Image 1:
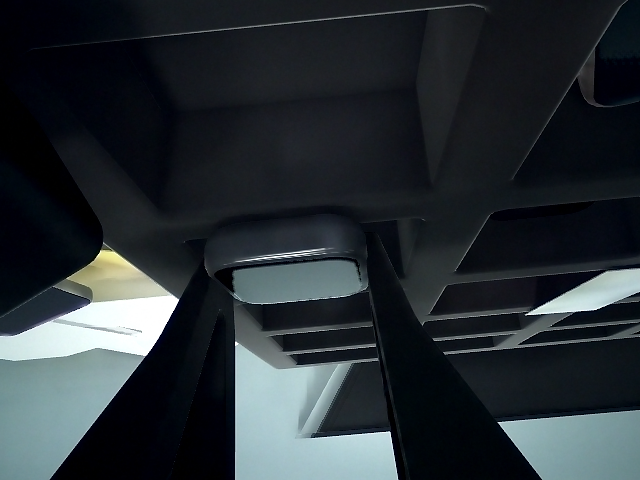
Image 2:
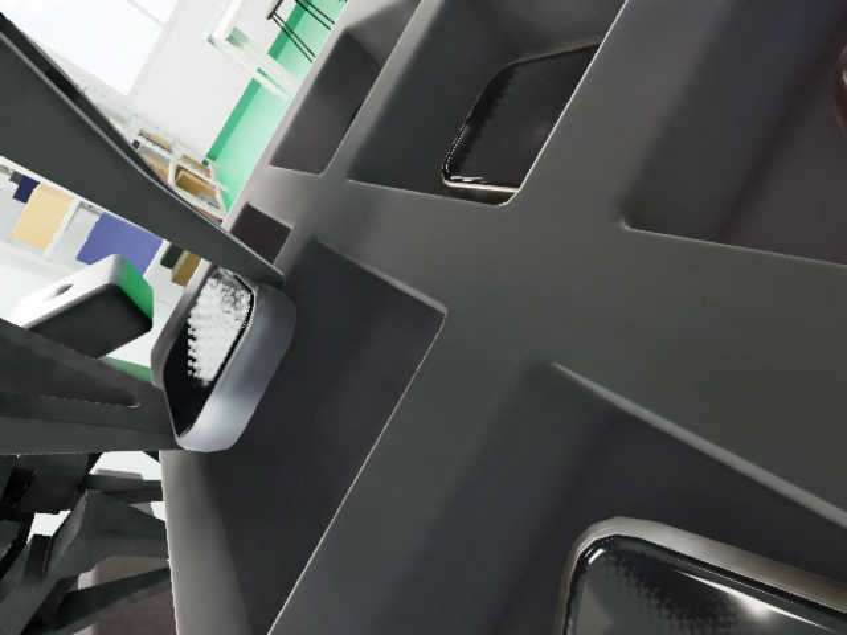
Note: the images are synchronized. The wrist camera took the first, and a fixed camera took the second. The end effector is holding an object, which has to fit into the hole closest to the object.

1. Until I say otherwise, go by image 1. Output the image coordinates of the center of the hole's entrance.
(310, 263)

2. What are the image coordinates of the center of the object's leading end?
(291, 240)

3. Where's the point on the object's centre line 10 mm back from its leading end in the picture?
(294, 279)

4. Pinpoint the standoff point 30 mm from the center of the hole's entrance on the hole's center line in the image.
(318, 366)

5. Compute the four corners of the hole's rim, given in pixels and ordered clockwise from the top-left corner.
(179, 242), (425, 218), (405, 279), (229, 295)

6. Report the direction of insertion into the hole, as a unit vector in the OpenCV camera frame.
[-0.08, -0.94, 0.32]

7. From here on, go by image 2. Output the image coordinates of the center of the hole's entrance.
(288, 392)

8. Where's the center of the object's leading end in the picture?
(248, 354)

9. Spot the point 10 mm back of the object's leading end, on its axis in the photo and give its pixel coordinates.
(207, 341)

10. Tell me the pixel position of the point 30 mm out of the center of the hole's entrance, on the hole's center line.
(116, 343)

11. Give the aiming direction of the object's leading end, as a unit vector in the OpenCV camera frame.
[0.67, 0.36, 0.65]

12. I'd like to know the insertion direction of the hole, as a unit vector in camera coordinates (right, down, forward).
[0.67, 0.37, 0.64]

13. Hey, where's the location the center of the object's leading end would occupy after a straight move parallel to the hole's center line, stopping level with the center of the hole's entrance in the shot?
(252, 355)

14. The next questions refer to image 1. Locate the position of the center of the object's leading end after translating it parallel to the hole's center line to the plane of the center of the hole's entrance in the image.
(291, 237)

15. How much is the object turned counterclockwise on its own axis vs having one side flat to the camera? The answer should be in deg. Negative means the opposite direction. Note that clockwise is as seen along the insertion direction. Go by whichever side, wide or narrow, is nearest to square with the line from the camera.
+7

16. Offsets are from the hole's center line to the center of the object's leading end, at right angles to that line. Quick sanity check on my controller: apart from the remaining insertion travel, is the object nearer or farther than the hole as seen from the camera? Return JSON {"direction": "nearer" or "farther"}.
{"direction": "nearer"}

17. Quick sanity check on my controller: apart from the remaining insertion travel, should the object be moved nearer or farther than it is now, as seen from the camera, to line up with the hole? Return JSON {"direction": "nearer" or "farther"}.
{"direction": "farther"}

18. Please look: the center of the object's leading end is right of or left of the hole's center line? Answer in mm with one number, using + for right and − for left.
-4.6

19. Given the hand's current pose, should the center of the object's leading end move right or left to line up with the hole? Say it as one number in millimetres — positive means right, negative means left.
+4.6
